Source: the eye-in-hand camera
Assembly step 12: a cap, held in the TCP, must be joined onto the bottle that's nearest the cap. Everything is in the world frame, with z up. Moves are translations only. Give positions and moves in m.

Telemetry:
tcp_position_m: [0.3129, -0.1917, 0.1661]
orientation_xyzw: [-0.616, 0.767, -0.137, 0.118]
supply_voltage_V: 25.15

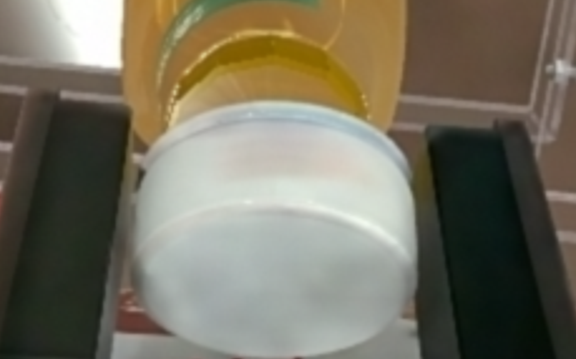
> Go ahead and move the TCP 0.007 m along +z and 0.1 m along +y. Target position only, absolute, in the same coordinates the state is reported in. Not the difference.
[0.3129, -0.0917, 0.1731]

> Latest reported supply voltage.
25.15 V
